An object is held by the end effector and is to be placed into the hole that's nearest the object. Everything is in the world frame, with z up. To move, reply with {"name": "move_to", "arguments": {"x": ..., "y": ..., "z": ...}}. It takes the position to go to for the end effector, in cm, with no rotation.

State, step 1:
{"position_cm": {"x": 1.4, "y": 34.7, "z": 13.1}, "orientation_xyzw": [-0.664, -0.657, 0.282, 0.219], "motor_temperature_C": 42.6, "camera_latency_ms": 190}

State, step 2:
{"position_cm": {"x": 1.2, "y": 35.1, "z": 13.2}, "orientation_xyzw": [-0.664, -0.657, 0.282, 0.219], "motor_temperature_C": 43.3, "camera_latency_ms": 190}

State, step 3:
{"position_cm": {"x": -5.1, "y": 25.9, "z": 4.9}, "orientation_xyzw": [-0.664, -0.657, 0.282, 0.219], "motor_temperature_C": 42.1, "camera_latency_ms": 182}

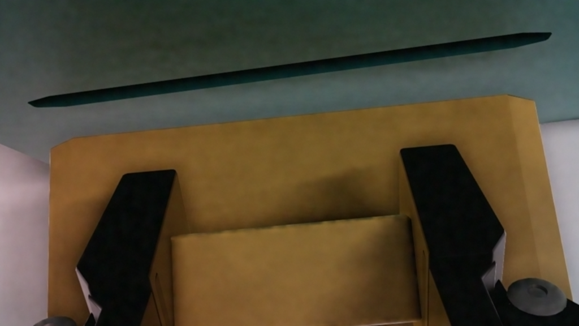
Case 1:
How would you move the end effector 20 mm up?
{"name": "move_to", "arguments": {"x": -5.1, "y": 25.9, "z": 6.9}}

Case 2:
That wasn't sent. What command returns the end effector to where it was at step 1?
{"name": "move_to", "arguments": {"x": 1.4, "y": 34.7, "z": 13.1}}

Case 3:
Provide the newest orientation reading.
[-0.664, -0.657, 0.282, 0.219]
